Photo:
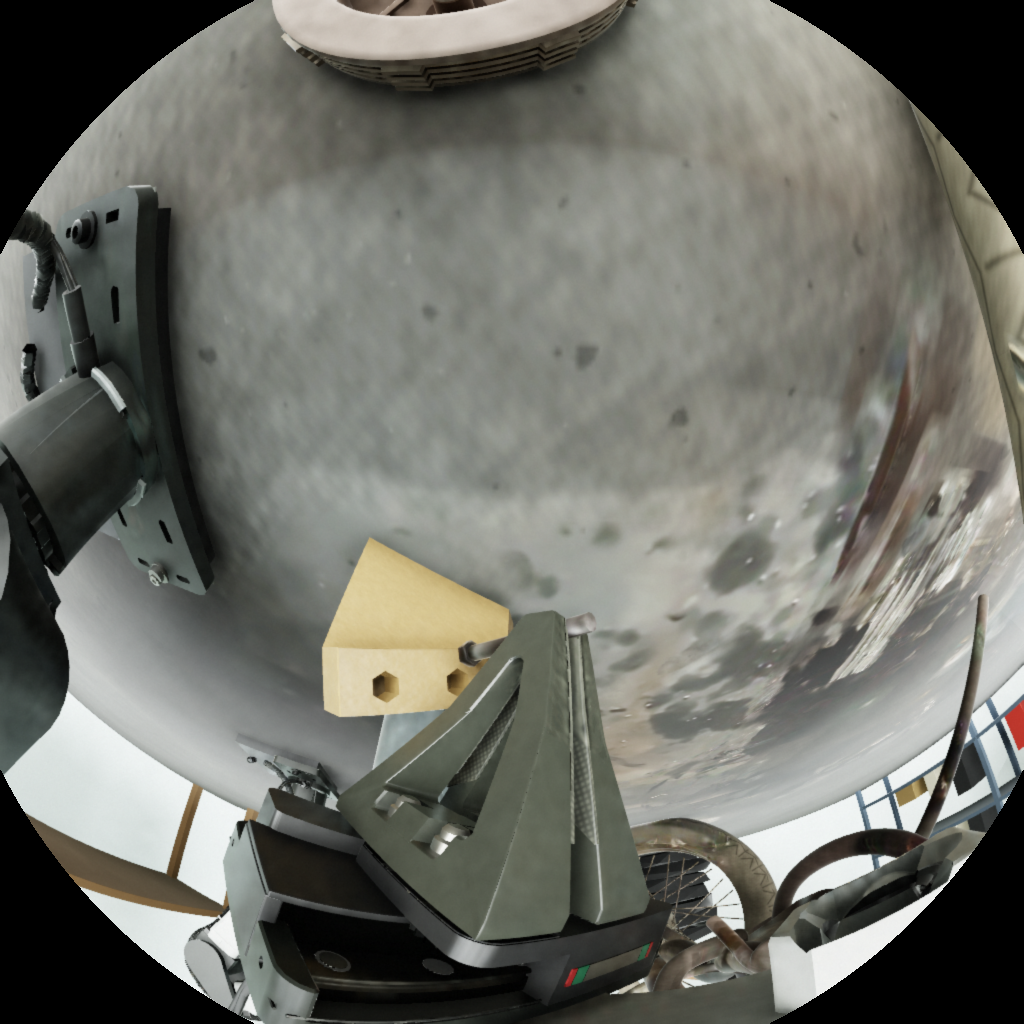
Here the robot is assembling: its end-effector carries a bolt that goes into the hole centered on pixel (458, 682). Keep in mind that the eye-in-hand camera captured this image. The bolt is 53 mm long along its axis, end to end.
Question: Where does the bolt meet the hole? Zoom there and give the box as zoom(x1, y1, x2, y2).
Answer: zoom(390, 580, 510, 700)
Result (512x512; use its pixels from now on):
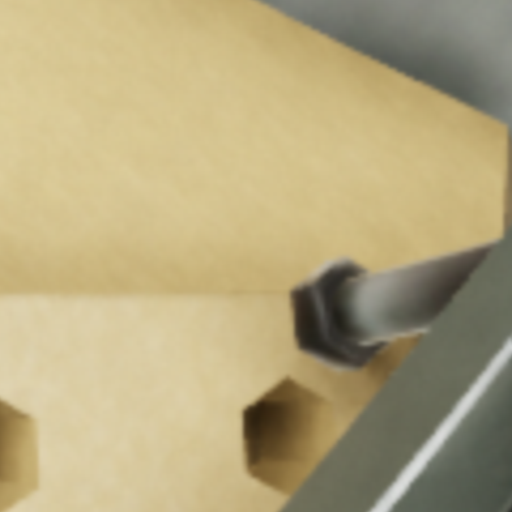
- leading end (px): (327, 318)
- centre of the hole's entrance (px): (290, 438)
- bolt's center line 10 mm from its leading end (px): (404, 300)
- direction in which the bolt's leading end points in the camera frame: [-0.69, 0.40, 0.61]
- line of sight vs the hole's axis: 34°
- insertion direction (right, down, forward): [-0.66, 0.30, 0.68]
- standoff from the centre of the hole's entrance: 4.4 mm
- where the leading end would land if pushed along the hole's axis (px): (296, 319)
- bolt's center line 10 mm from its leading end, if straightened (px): (401, 314)
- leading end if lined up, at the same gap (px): (321, 439)
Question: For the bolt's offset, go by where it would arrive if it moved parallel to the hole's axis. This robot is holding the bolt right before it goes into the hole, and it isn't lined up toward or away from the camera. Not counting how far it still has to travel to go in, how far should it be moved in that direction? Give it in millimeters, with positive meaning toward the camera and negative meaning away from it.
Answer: +0.7 mm
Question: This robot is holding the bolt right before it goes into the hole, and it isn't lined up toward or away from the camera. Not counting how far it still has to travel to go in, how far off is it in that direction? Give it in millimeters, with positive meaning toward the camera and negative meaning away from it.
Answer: -0.7 mm
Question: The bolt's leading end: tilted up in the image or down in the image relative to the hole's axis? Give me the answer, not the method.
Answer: down
